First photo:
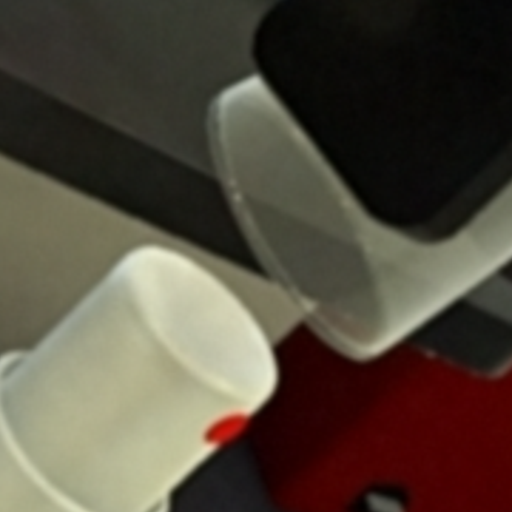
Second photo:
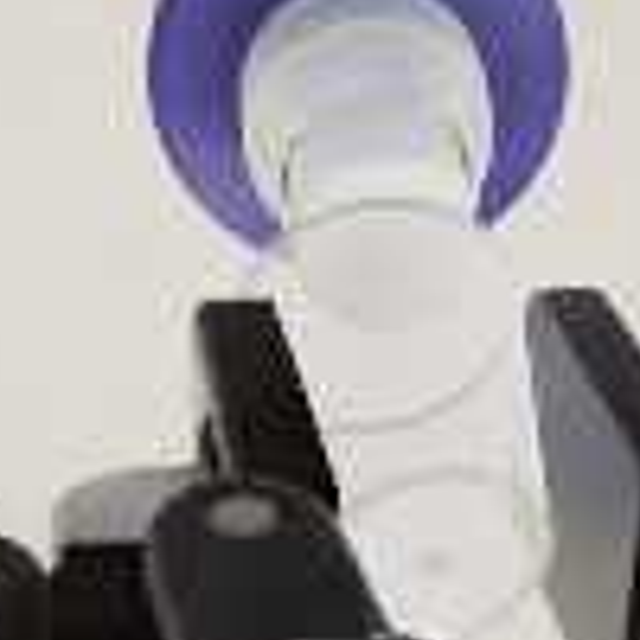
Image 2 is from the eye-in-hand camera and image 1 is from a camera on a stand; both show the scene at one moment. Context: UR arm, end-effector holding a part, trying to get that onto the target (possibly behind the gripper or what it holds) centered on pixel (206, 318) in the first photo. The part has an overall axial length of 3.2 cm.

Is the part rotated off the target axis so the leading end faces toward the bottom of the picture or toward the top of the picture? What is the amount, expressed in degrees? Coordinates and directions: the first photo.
13° up
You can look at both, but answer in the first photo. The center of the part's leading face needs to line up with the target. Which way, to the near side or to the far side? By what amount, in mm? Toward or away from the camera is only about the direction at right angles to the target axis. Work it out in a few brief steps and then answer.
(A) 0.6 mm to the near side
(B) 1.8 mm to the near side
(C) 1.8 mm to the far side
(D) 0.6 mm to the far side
The first photo: leading end at (299, 224), target at (206, 318)
The second photo: leading end at (375, 317), target at (386, 252)
Let g be the gap along the axis, d the offset away from the first photo's camera, and s the offset downward in the first photo
s ≈ -0.3 mm
In the first photo it looks 11.2 mm out along the axis: 0.91 g + 0.4 d = 11.2
In the second photo it looks -1.8 mm across the axis (right is positive): 0.95 d + 0.3 s = -1.8
Solving: g = 13.1 mm, d = -1.8 mm
=> C
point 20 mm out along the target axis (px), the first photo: (361, 167)
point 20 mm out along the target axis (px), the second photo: (399, 345)
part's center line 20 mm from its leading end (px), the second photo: (411, 466)
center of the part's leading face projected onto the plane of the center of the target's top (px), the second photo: (367, 258)
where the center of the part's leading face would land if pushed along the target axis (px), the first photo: (198, 322)
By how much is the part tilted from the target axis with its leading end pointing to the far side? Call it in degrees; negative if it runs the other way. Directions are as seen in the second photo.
-13
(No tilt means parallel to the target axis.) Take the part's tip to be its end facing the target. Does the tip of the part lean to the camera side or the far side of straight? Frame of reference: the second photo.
It leans to the camera side, by 13°.
